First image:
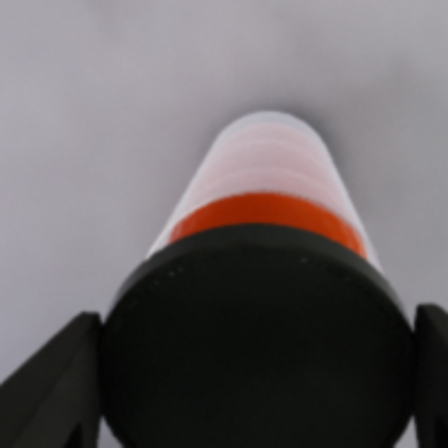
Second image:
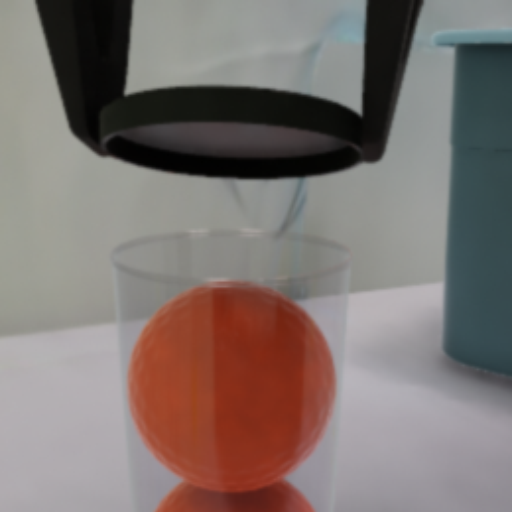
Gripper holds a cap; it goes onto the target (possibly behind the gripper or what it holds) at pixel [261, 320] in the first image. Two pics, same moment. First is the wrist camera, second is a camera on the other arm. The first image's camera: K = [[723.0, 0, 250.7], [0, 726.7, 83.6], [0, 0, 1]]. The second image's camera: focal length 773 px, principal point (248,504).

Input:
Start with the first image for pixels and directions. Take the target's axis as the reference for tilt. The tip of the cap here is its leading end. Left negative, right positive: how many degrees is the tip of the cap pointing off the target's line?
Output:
-2°
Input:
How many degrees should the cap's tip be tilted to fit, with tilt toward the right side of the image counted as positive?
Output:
2°
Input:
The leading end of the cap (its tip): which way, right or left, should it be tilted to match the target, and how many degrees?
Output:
Right, 2°
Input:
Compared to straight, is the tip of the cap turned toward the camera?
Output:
Yes
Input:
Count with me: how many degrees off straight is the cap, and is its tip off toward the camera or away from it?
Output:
16 degrees, toward the camera.
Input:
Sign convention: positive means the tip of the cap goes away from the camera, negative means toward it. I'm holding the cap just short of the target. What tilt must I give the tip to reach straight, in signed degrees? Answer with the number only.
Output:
16
